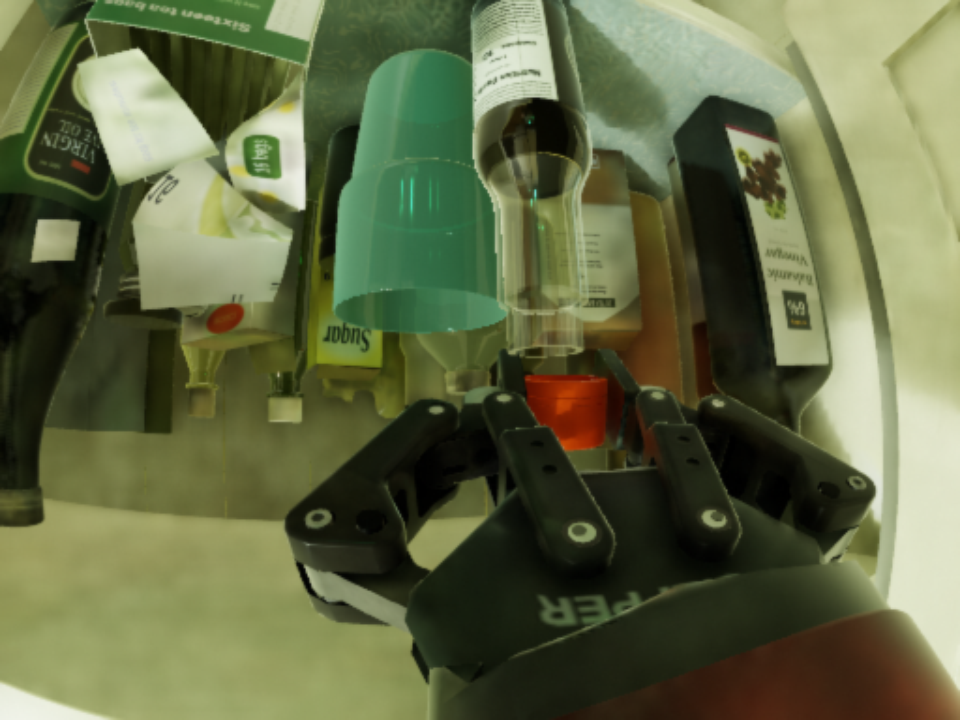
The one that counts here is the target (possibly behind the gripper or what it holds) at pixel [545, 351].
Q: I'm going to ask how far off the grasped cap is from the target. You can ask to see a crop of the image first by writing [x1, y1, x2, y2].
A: [440, 300, 630, 490]
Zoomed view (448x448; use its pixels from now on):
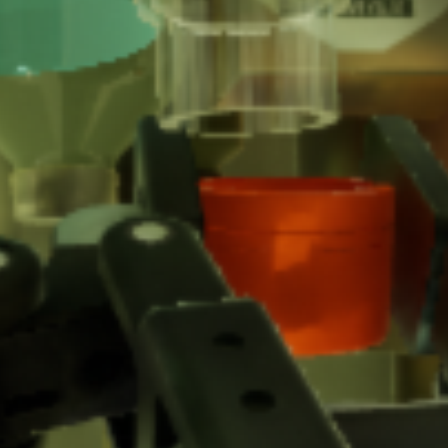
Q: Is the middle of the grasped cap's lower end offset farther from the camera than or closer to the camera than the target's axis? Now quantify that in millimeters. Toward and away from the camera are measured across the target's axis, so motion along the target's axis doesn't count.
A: Hard to tell from this view: somewhere between 1.0 mm farther and 19.0 mm farther. A closer look or another angle would help.
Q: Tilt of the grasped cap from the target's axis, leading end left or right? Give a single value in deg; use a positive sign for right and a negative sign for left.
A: +3
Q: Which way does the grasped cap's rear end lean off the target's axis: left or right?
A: left
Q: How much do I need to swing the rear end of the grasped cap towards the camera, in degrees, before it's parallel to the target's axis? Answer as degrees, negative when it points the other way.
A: +10
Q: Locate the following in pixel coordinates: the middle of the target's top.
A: (248, 122)
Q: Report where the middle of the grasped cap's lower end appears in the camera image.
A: (287, 183)
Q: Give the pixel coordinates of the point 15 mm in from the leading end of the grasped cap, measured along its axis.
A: (285, 284)
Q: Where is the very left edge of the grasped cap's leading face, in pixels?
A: (180, 183)
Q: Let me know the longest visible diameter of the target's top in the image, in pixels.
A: 180
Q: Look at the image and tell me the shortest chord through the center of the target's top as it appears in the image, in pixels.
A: 28
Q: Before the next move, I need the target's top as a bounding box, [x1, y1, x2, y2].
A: [158, 106, 338, 135]
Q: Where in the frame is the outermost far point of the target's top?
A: (250, 135)
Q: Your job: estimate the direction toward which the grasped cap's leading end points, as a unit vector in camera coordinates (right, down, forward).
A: [0.00, -1.00, -0.04]
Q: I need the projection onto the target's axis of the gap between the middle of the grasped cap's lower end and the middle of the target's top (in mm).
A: 8.5
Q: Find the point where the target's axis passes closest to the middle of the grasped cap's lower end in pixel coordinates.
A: (251, 181)
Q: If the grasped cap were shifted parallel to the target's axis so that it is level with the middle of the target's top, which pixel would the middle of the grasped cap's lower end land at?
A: (284, 126)
